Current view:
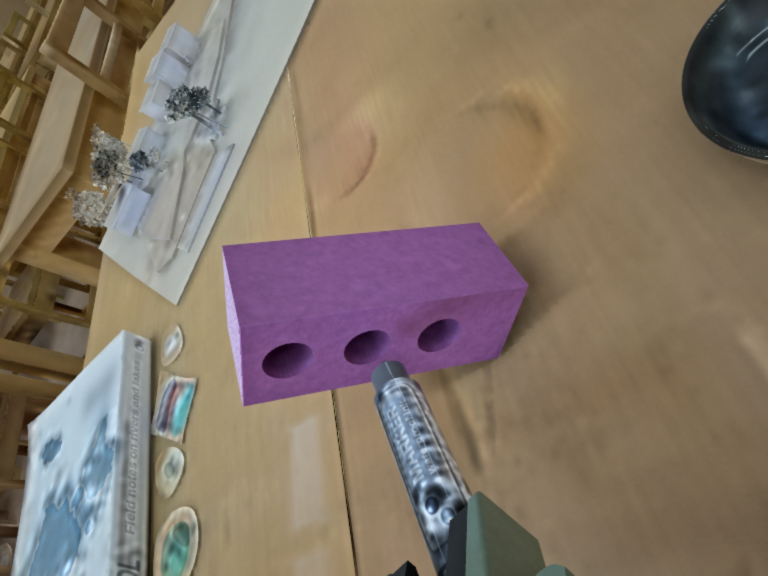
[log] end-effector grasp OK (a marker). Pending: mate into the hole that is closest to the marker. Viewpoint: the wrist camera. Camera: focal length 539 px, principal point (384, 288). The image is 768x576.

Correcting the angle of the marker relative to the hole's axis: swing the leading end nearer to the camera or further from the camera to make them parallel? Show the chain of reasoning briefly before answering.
If it were straight, the marker would be seen about 54° from end-on
It's seen about 45° from end-on
Its back end leans 54 - 45 = 9° nearer to the camera, so its leading end points further from the camera
Final answer: Nearer
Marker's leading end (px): (383, 362)
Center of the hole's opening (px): (367, 347)
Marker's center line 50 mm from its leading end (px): (423, 458)
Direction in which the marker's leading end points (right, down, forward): [-0.28, -0.55, 0.79]
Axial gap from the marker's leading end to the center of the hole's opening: 10.2 mm
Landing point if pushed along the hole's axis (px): (375, 344)
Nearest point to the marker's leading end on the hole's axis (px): (375, 365)
